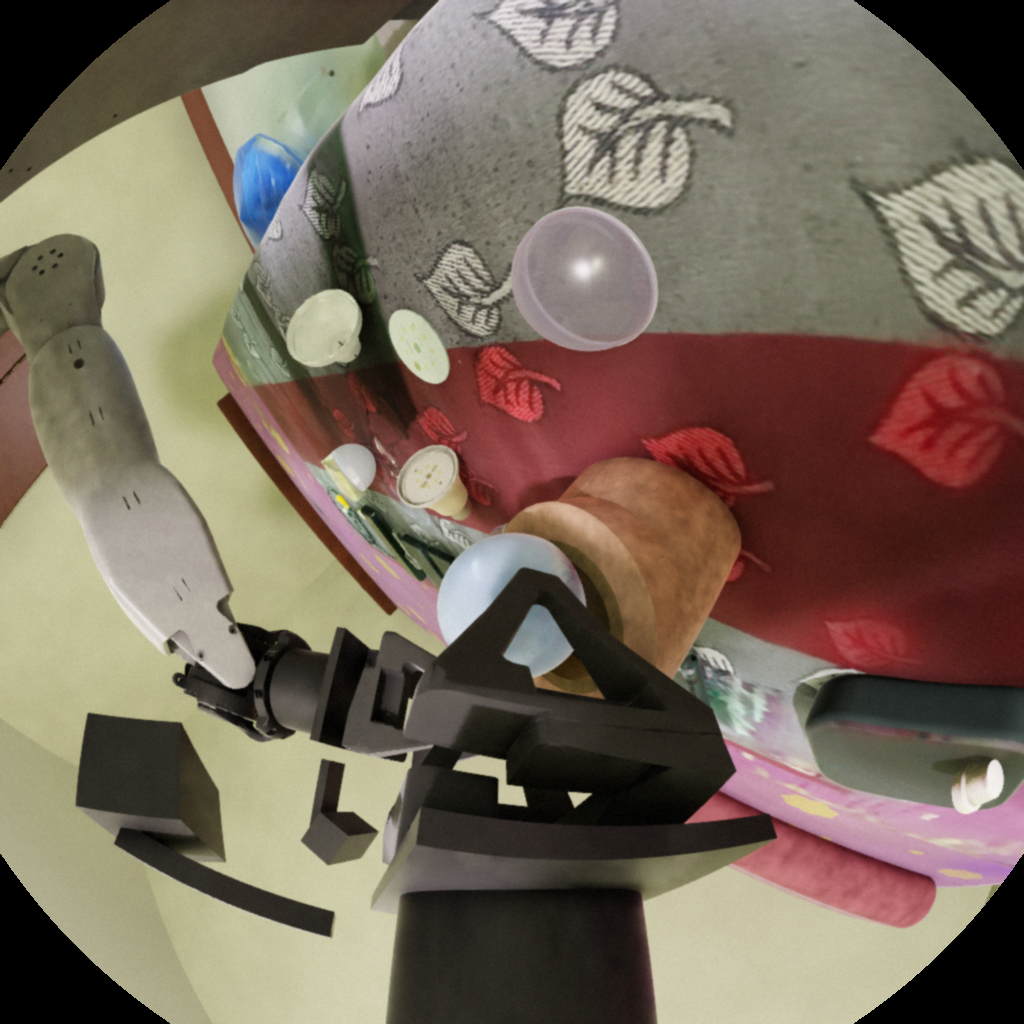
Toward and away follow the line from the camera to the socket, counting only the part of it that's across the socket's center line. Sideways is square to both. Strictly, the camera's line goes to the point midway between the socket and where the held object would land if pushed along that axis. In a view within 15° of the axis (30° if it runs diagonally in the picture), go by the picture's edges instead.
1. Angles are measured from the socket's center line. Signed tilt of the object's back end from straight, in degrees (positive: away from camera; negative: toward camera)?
-6°
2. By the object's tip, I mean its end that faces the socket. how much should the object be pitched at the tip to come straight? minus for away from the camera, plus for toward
+6°
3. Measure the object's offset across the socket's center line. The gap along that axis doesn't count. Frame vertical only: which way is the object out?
Toward the top
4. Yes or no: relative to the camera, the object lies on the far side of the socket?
No
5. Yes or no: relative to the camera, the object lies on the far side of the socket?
No
